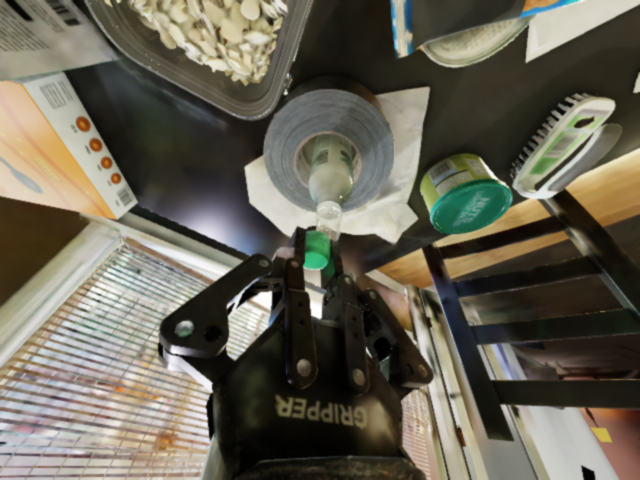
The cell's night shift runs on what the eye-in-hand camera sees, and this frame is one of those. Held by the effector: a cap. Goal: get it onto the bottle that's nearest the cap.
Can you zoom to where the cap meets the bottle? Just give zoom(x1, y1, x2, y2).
zoom(250, 190, 350, 290)
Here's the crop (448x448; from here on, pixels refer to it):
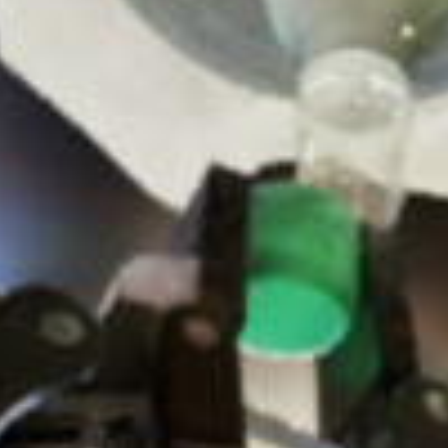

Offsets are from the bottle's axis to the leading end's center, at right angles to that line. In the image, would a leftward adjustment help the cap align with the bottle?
No

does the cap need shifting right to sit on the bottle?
yes

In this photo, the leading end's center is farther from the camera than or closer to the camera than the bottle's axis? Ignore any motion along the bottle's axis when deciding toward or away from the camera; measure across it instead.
Farther

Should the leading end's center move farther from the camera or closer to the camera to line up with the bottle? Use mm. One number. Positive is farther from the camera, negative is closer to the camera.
-3

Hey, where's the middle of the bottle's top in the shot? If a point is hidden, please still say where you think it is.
[347, 201]

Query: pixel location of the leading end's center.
[290, 227]

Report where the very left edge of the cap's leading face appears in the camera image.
[221, 221]

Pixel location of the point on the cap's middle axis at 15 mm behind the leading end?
[282, 293]

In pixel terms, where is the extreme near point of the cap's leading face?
[292, 181]

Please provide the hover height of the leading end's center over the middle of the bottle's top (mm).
5

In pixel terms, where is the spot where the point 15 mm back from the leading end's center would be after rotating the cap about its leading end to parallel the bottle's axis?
[282, 293]

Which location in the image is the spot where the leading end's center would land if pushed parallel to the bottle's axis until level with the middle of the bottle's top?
[292, 208]

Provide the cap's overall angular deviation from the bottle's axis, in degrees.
0

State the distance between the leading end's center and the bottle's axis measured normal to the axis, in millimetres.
11
